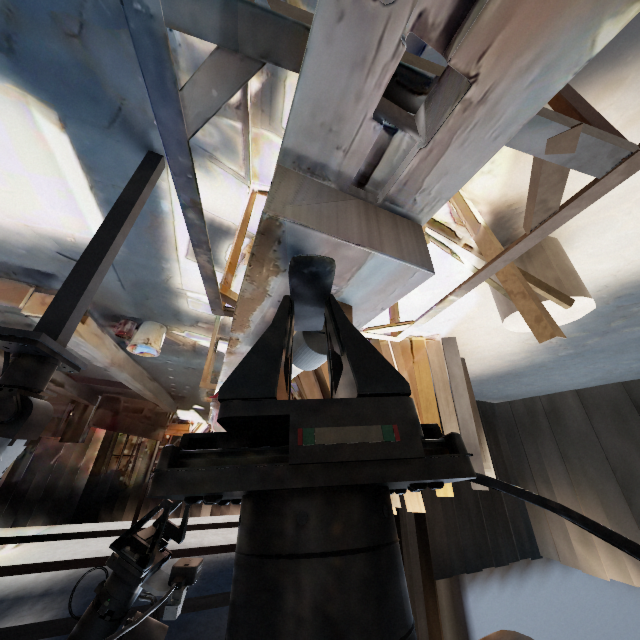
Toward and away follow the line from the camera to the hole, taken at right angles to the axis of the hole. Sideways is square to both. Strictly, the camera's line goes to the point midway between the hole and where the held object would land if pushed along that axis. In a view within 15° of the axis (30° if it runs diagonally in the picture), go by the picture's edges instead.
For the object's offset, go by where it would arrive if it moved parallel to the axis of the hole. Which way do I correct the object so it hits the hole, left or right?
right
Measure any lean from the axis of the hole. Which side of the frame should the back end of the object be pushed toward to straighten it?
Right
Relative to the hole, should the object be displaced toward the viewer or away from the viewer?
Away from the viewer
